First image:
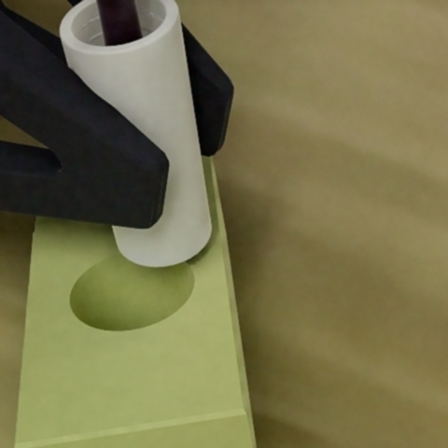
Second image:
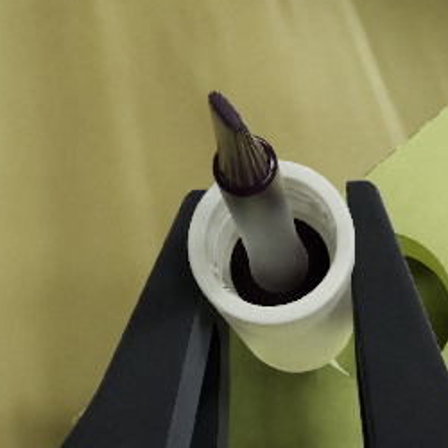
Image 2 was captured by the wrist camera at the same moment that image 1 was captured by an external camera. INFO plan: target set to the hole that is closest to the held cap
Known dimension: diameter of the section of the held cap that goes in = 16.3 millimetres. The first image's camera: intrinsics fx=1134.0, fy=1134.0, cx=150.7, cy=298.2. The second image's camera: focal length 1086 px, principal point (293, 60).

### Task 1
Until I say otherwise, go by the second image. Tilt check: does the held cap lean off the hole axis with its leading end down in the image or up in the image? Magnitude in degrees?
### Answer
4 degrees down

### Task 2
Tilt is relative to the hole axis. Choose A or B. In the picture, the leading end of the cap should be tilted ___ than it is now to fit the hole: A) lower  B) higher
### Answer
B

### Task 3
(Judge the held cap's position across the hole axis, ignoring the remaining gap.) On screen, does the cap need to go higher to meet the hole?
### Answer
Yes

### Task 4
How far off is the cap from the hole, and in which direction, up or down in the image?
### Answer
1.0 mm down

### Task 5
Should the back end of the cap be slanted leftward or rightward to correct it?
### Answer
It should be slanted leftward.
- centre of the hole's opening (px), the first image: (131, 288)
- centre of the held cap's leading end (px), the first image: (164, 234)
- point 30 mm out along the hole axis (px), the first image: (90, 127)
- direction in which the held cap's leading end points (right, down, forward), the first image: [0.16, 0.70, 0.69]
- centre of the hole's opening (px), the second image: (380, 305)
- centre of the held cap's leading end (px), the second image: (297, 312)
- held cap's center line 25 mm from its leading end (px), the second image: (282, 272)
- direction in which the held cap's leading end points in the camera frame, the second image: [0.07, 0.39, 0.92]
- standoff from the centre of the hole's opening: 2.8 mm
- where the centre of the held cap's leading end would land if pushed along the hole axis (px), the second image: (299, 314)
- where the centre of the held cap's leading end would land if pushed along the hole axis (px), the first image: (167, 248)

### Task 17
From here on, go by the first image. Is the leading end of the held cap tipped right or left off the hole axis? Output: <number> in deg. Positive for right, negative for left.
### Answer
0
